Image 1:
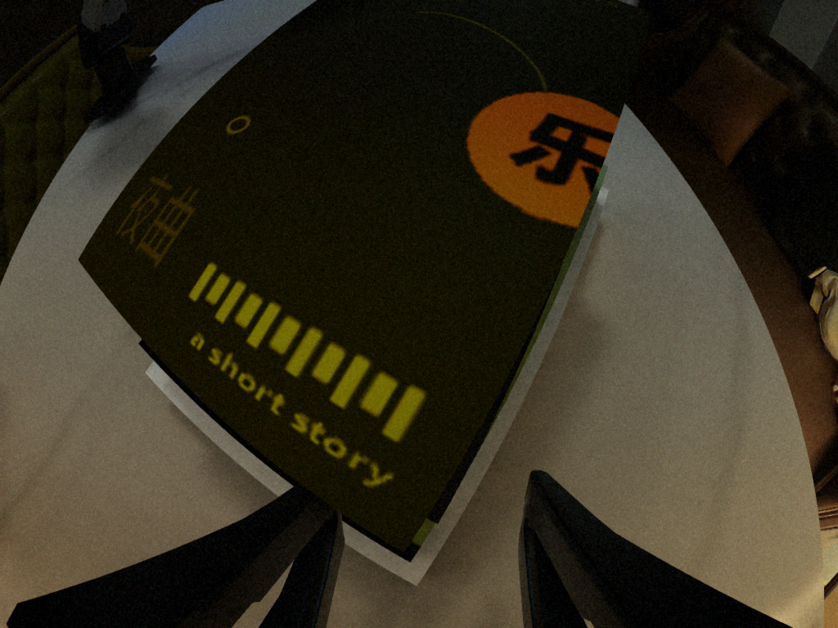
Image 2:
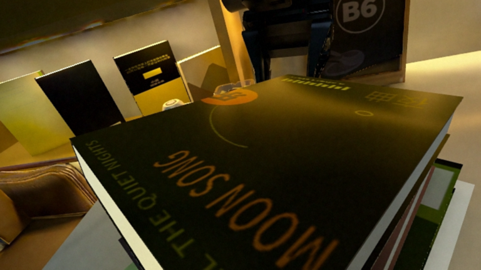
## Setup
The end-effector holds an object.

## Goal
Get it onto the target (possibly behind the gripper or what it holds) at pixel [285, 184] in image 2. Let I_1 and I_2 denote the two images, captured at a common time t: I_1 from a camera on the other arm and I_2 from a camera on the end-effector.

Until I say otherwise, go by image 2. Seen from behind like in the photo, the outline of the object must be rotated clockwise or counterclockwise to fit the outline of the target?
counterclockwise

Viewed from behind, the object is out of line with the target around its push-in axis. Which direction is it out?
Clockwise

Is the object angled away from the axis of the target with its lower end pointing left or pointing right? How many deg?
left, 10 degrees

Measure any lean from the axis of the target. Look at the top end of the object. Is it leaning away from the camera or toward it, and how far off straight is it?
Away from the camera, 7 degrees

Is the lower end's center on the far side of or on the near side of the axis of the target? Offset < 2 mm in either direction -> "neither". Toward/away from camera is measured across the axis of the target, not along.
neither
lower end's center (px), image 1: (394, 137)
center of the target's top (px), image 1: (401, 187)
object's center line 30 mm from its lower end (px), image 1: (377, 77)
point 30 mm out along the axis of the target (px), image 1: (399, 131)
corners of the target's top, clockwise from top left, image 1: (127, 302), (388, 65), (607, 135), (438, 525)
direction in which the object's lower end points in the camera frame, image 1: [0.14, 0.33, 0.94]
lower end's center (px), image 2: (283, 156)
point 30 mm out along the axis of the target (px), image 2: (279, 154)
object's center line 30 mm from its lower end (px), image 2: (284, 117)
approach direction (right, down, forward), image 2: [0.24, 0.82, 0.52]
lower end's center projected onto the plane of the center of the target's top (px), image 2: (288, 184)
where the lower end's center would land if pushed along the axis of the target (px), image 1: (396, 188)
